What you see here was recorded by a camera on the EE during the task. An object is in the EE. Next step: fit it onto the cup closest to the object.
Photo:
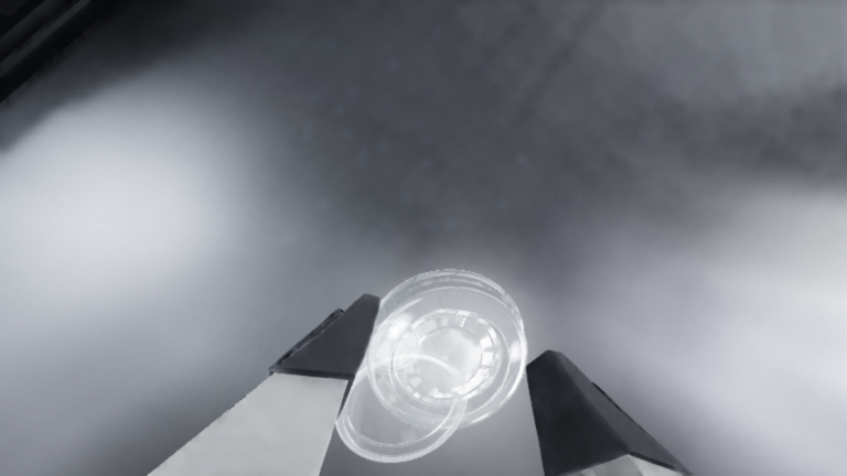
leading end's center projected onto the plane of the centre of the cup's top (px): (439, 335)
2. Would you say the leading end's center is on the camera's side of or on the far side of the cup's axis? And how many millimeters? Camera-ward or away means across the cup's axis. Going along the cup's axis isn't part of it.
23.1 mm to the camera's side
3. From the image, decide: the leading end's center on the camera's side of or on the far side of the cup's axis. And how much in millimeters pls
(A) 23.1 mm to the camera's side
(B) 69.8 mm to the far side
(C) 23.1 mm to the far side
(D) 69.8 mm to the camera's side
A
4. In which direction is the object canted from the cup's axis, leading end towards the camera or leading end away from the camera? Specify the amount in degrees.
4 degrees away
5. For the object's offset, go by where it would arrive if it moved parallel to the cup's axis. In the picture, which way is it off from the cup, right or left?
right
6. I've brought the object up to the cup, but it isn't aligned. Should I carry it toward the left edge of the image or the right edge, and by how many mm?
The left edge, 17.0 mm
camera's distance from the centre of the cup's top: 11.0 cm
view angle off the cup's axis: 46 degrees
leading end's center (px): (445, 348)
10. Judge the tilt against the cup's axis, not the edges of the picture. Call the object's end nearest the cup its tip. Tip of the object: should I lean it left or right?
Left.
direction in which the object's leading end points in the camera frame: [-0.09, -0.21, 0.97]
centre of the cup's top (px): (404, 410)
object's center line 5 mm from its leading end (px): (448, 358)
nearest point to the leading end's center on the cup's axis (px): (407, 427)
